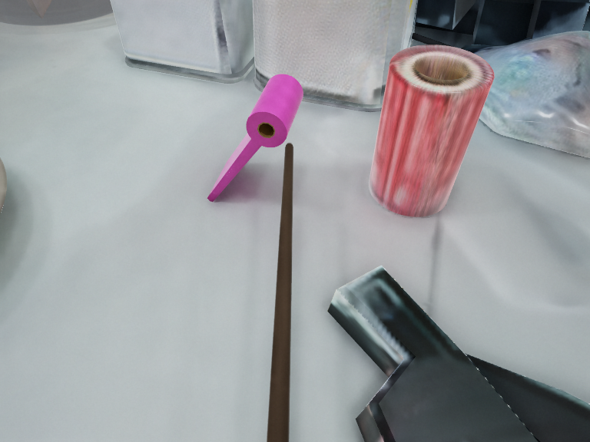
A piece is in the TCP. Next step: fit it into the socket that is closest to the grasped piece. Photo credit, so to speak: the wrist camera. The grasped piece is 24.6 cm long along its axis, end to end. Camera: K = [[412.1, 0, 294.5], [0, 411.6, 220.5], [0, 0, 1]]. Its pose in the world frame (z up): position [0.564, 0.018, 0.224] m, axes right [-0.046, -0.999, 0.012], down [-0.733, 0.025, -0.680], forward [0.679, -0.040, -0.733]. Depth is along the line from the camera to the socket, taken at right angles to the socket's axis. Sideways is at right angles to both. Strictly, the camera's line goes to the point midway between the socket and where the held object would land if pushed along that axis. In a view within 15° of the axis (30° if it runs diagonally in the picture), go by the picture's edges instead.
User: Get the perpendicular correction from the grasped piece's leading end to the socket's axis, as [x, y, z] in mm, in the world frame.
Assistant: [3.7, 13.3, 0.5]
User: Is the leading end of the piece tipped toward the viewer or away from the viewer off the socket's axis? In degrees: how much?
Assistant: toward, 2°
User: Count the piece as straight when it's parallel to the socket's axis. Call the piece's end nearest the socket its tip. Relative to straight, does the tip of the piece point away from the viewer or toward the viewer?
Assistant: toward
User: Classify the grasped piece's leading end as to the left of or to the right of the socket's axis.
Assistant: right
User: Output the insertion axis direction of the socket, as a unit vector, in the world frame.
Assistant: [0.96, -0.27, 0.00]
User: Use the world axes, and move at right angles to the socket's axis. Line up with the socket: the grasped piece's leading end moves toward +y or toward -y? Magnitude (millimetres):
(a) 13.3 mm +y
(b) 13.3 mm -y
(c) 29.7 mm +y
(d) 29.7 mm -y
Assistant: a
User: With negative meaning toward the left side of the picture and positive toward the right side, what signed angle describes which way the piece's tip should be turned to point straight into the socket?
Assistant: +13°
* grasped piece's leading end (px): [289, 144]
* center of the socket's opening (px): [266, 130]
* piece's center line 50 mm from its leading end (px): [286, 228]
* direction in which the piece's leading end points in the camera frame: [0.02, -0.80, 0.60]
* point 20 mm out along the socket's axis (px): [254, 154]
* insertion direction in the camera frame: [0.22, -0.71, 0.66]
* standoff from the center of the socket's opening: 8.2 mm
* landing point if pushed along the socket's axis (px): [293, 135]
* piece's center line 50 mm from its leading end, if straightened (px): [260, 217]
